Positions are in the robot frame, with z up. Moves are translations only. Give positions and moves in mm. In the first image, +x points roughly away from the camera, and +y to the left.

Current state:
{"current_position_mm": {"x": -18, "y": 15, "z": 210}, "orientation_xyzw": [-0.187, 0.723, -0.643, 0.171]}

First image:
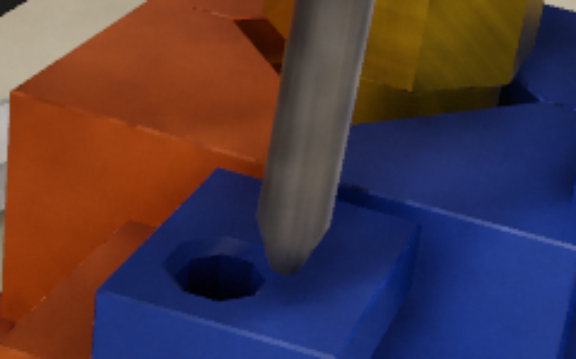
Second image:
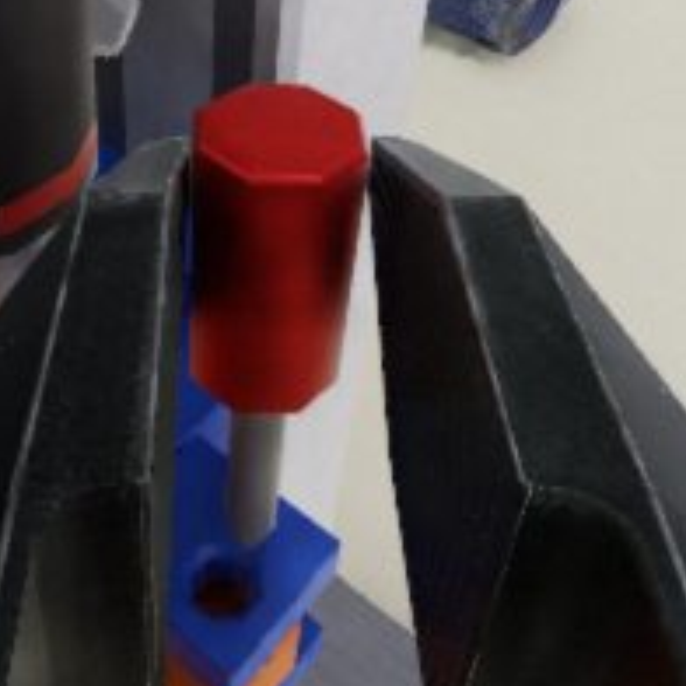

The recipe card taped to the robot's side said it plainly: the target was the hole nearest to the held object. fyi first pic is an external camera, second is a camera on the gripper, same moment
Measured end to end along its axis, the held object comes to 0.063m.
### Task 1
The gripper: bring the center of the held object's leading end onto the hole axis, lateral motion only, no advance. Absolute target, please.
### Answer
{"x": -18, "y": 21, "z": 210}
